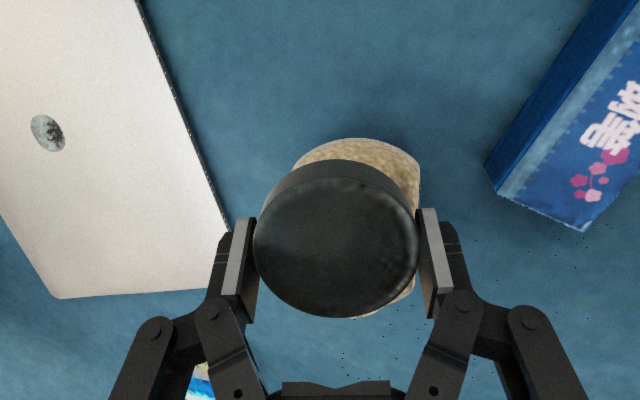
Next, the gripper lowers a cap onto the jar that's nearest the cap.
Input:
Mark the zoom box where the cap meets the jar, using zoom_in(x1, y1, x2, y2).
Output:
zoom_in(130, 40, 490, 400)
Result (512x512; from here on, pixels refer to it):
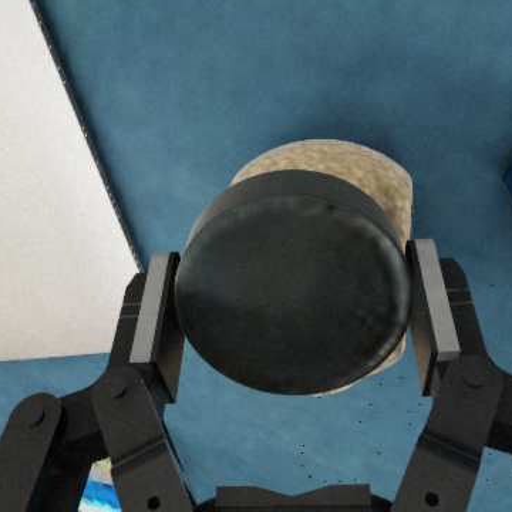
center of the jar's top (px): (297,333)
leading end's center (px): (293,270)
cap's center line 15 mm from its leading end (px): (292,298)
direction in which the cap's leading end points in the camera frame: [0.05, -0.45, 0.89]
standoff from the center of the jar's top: 7.5 mm
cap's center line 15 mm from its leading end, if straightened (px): (282,298)
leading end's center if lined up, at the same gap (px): (292,347)
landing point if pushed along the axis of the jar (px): (298,258)
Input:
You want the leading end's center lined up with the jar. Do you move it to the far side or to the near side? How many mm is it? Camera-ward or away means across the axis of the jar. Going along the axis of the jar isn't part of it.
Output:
far side, 28.0 mm
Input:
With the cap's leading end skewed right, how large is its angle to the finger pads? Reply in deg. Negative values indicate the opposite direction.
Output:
0
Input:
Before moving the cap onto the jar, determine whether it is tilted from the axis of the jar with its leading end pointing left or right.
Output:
left
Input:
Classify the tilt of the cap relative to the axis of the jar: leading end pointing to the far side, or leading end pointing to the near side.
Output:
far side
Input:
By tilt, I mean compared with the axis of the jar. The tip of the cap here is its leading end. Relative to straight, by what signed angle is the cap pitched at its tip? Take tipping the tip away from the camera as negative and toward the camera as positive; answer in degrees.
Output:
-3°
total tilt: 11 degrees
